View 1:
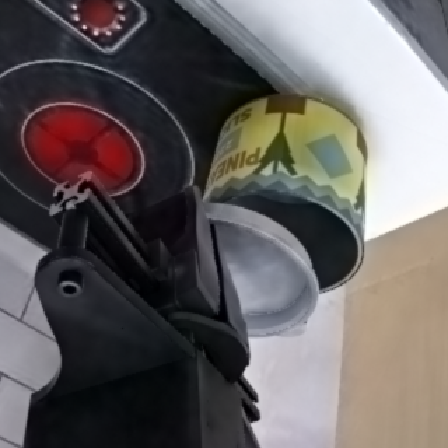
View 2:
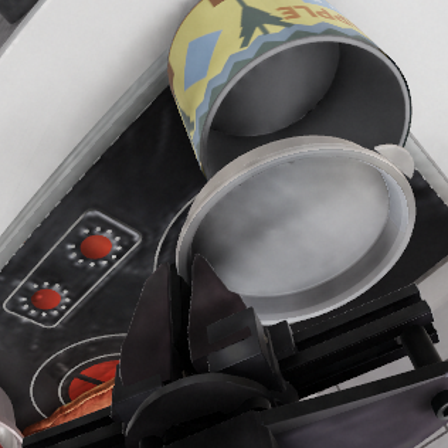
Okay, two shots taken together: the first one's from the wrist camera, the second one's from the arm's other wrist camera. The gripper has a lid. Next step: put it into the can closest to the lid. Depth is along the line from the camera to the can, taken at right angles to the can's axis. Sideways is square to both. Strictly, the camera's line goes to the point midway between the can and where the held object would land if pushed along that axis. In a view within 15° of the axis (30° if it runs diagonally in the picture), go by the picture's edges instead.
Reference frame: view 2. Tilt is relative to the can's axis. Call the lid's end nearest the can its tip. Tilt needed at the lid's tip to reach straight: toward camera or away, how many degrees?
Away, 2°

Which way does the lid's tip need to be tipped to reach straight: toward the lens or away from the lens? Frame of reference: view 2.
Away from the lens, by 2°.

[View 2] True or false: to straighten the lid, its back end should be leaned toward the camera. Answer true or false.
true

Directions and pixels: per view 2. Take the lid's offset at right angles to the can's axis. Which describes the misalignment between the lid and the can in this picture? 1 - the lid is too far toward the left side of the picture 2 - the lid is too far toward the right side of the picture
1

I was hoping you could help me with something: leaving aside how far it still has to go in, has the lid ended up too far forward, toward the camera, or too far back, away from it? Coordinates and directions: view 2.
back

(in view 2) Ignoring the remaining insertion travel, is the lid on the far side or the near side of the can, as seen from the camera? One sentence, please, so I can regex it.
It is on the far side.

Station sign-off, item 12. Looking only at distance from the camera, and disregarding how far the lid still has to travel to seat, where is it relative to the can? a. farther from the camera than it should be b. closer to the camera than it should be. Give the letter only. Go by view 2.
a

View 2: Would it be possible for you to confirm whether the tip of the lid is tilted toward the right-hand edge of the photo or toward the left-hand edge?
It is tilted toward the right-hand edge.

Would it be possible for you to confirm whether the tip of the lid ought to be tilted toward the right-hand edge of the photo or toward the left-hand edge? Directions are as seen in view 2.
It ought to be tilted toward the left-hand edge.
